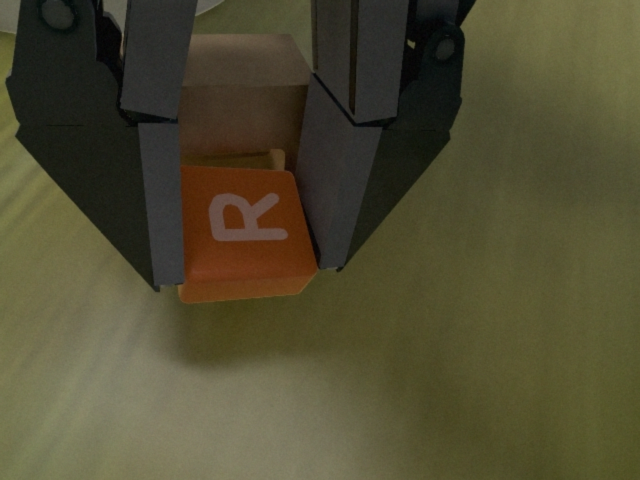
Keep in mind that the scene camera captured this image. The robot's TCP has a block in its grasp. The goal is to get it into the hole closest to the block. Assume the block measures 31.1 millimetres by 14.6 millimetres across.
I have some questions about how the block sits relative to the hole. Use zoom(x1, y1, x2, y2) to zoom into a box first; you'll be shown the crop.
zoom(100, 80, 340, 320)
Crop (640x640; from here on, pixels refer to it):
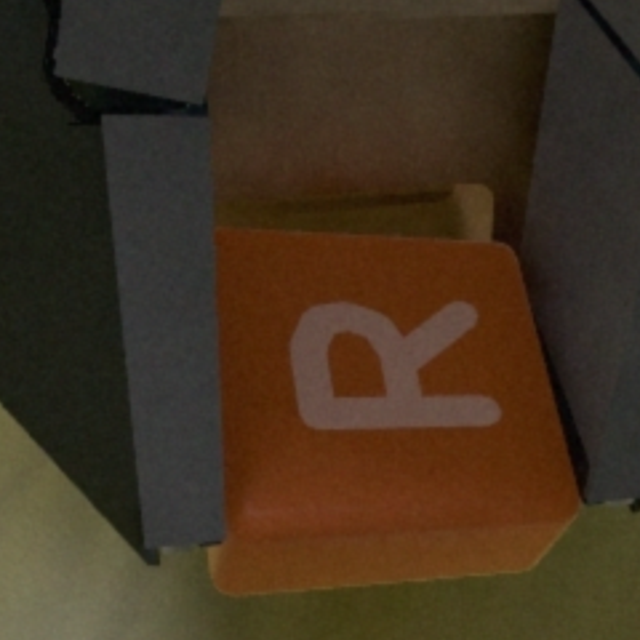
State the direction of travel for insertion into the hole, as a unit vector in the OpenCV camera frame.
[-0.28, -0.72, 0.64]
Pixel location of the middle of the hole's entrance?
x=341, y=256
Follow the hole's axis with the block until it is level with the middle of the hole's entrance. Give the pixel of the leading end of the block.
x=340, y=230
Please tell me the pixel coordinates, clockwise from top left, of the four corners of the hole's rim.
x=168, y=207, x=494, y=181, x=487, y=297, x=191, y=329
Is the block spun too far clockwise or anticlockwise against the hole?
clockwise
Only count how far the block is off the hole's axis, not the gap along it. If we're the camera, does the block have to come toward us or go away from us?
away from us
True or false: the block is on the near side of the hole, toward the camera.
True
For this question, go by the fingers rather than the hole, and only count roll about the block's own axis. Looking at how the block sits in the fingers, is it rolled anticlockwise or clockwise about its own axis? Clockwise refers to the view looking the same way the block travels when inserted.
Clockwise
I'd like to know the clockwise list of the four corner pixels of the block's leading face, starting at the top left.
x=196, y=217, x=516, y=235, x=473, y=315, x=180, y=309
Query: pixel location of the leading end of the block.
x=350, y=271
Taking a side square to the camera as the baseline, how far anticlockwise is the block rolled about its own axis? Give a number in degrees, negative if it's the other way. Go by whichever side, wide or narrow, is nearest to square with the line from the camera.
-19
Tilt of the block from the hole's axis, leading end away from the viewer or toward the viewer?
Toward
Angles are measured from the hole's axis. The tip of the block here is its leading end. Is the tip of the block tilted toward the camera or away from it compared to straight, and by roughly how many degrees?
Toward the camera, 15°
